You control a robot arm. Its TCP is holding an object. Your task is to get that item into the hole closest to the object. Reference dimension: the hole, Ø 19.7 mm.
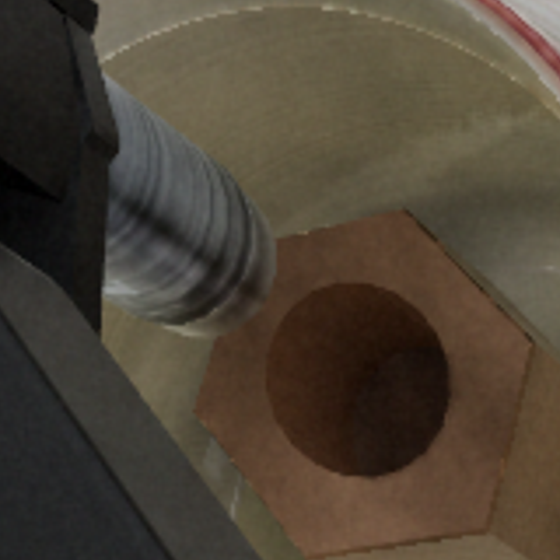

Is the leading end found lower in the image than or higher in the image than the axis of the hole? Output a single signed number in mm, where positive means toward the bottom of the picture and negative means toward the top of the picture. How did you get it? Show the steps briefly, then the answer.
Leading end at (208, 261), hole at (355, 377)
Gap along the axis ≈ 22.9 mm
Pushed straight in, it lands at (303, 330)
Its miss has a component of 58.4 px toward the top of the picture
Scale that way ≈ 9.77 px/mm
Offset = 58.4 / 9.77 = 6.0 mm
Answer: -6.0
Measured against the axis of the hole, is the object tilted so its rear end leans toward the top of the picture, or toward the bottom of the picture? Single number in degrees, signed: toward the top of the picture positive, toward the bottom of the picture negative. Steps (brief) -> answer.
Leading end at (208, 261)
10 mm back along its center line: (166, 232)
If it were straight, that would be at (163, 229)
The difference has a component of 3.3 px toward the bottom of the picture
At about 9.94 px/mm, that's 3.3 / 9.94 = 0.3 mm
Its rear end leans asin(0.3 / 10) = 2° that way, so its leading end points toward the top of the picture
Answer: -2
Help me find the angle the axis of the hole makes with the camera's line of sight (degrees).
26
